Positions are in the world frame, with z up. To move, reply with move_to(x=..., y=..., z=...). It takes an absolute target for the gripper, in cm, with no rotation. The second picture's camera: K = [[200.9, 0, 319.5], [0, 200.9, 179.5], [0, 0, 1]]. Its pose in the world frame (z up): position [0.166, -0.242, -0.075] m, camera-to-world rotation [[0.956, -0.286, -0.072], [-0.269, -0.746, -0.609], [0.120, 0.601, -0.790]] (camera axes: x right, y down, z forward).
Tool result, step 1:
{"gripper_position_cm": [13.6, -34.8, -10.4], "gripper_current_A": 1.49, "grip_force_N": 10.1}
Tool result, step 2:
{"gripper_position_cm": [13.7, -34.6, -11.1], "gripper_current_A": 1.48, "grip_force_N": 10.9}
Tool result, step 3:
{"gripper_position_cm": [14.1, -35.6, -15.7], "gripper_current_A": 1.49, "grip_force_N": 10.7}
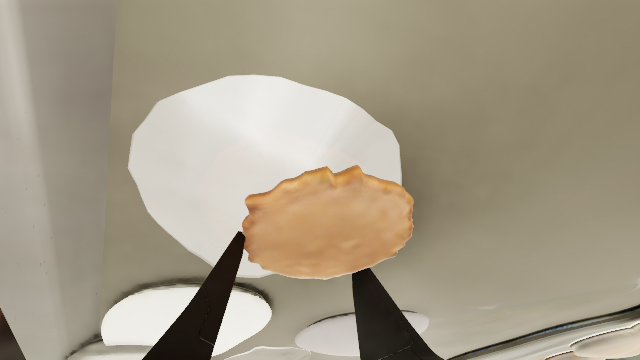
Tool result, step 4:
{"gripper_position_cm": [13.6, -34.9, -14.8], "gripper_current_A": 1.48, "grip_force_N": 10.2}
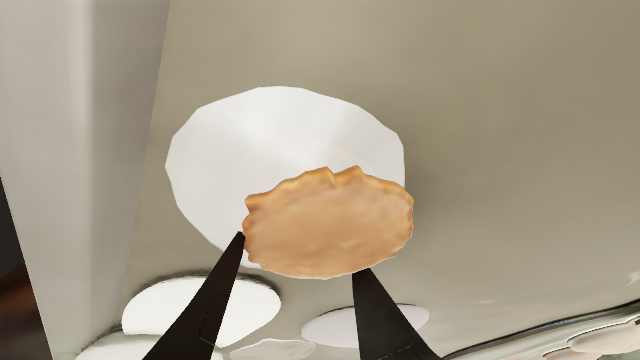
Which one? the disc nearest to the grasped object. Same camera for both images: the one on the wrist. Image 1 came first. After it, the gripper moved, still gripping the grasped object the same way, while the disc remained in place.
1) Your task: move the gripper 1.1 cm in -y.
move_to(x=13.6, y=-36.0, z=-14.8)

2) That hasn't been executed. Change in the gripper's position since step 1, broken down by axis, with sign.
[0.0, -0.1, -4.4]

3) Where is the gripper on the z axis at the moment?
-14.8
